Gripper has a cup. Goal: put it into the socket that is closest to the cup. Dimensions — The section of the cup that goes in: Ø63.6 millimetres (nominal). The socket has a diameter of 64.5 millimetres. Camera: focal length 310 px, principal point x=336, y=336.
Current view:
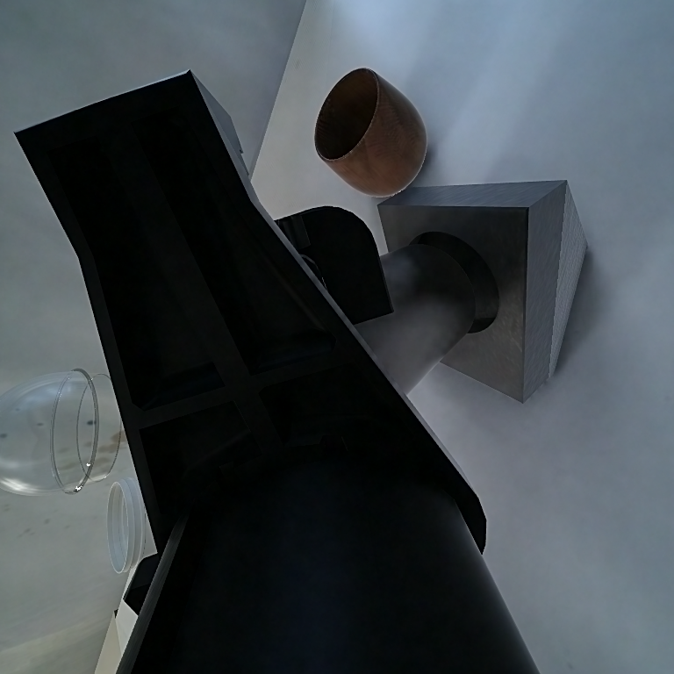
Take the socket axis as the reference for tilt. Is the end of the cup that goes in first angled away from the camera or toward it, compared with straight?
away
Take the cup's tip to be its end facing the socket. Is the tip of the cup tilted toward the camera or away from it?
away
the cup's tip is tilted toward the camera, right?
no
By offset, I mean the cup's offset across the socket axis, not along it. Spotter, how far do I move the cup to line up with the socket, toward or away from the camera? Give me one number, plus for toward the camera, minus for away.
+8.4 mm
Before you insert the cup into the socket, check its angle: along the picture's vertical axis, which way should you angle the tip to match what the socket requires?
Up
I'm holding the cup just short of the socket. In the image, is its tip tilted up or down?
Down
